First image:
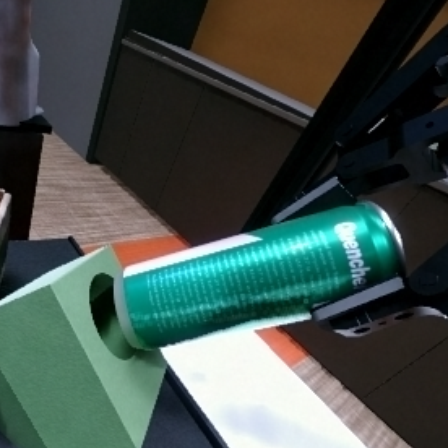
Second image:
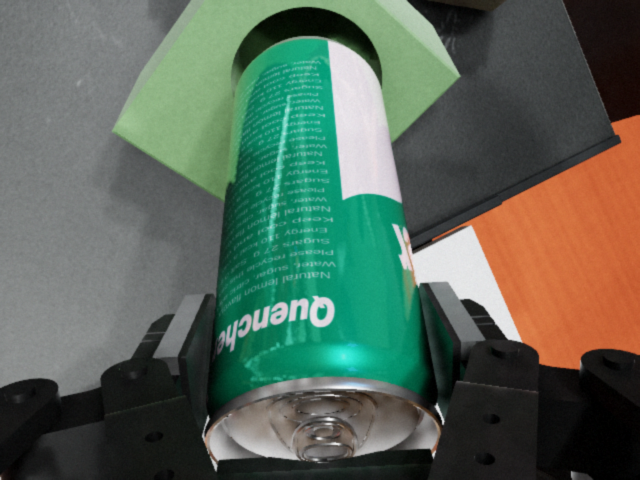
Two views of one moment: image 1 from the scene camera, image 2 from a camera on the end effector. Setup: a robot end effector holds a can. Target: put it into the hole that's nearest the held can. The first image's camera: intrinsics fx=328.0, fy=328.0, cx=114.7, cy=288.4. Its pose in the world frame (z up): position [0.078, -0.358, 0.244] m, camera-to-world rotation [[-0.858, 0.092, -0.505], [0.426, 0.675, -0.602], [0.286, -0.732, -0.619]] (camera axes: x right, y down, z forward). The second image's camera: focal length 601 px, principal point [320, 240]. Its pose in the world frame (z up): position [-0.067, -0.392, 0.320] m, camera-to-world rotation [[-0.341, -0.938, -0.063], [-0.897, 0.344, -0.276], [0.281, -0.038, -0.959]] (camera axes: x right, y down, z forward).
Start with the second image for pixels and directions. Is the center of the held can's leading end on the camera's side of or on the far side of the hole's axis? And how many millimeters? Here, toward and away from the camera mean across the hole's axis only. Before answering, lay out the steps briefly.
The second image: leading end at [308, 93], hole at [306, 84]
The first image: leading end at [127, 310], hole at [115, 315]
Let g be the gap along the axis, d the offset away from the second image's camera, and s the offset to the right in the second image
s ≈ 0.3 mm
In the second image it looks 3.2 mm out along the axis: 0.4 g + 0.92 d = 3.2
In the first image it looks 7.6 mm out along the axis: 0.89 g + 0.38 d + 0.23 s = 7.6
Solving: g = 8.6 mm, d = -0.2 mm
Answer: 0.2 mm to the camera's side
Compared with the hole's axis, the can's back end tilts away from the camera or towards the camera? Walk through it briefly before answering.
If it were straight, the can would be seen about 24° from end-on
It's seen about 34° from end-on
Its back end leans 34 - 24 = 10° away from the camera, so its leading end points towards the camera
Answer: Away
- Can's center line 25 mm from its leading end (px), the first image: [166, 301]
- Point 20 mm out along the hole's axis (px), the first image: [143, 305]
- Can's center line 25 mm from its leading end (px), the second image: [310, 136]
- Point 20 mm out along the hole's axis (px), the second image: [308, 108]
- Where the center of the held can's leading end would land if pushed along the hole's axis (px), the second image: [307, 83]
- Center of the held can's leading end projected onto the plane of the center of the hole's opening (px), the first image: [115, 314]
